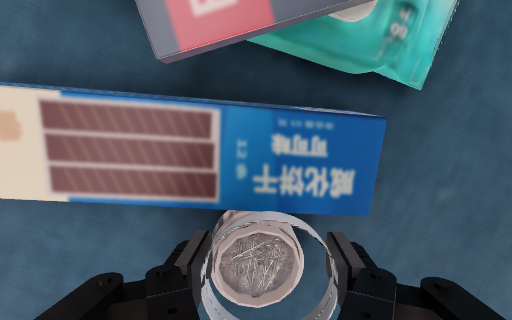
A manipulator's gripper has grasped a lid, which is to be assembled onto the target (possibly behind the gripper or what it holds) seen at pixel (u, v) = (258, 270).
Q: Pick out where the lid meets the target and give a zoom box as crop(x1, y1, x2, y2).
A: crop(170, 90, 400, 320)
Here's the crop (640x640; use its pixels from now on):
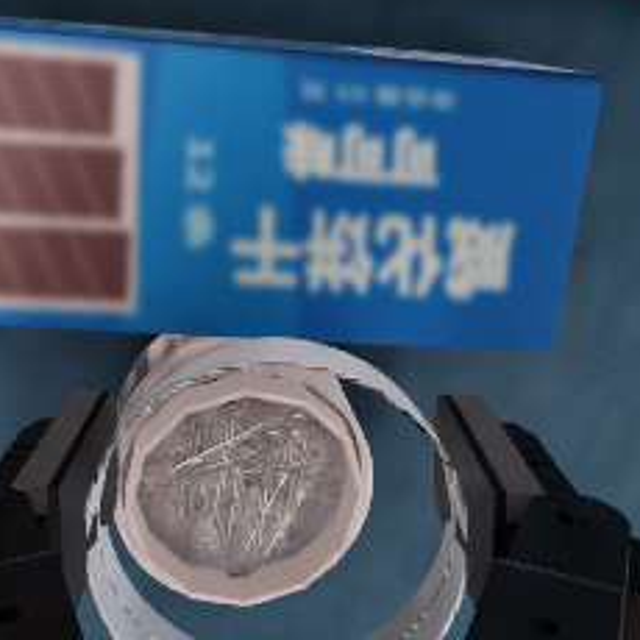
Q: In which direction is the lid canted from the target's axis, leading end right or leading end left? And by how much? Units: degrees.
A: 7 degrees right
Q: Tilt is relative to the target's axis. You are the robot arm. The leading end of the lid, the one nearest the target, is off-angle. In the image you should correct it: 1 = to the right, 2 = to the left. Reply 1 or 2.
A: 2
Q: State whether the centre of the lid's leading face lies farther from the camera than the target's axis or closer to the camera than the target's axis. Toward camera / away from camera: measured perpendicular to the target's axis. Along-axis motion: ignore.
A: Closer
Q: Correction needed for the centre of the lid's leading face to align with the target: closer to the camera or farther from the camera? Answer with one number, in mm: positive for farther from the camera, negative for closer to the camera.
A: 21
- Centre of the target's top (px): (247, 501)
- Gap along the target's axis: 33 mm
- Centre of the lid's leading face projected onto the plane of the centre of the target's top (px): (250, 409)
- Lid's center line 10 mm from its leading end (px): (274, 535)
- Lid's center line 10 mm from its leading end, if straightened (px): (284, 540)
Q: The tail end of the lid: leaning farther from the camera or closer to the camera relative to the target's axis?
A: Closer
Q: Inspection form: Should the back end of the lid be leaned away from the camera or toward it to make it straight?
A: The back end should be leaned 6° away from the camera.
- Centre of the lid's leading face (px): (274, 503)
